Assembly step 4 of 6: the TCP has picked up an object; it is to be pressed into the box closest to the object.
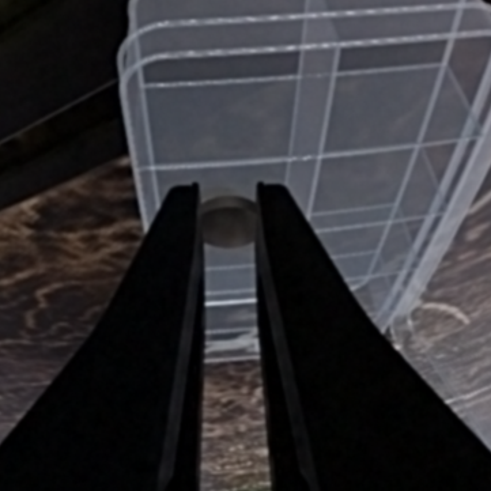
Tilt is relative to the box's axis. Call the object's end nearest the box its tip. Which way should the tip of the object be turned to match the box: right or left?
Left
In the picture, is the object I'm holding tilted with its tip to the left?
No
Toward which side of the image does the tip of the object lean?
Right
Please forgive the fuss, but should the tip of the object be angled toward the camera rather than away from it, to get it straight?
Yes
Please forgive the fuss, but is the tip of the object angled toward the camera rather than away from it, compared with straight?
No
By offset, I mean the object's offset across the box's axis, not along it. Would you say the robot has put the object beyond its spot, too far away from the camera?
No
